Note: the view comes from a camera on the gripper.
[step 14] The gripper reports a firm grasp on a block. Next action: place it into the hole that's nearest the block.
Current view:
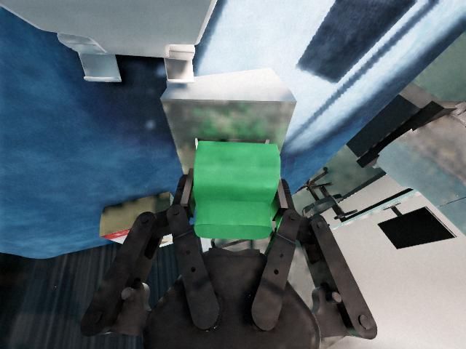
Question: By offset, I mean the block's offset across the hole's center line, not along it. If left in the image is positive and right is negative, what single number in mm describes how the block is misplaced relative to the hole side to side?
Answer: -4 mm

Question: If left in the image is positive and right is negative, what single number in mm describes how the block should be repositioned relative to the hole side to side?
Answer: +4 mm

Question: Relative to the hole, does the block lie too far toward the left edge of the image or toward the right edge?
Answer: It lies too far toward the right edge.

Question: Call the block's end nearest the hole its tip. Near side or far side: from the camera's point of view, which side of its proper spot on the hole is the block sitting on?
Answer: Near side

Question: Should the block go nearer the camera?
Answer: No
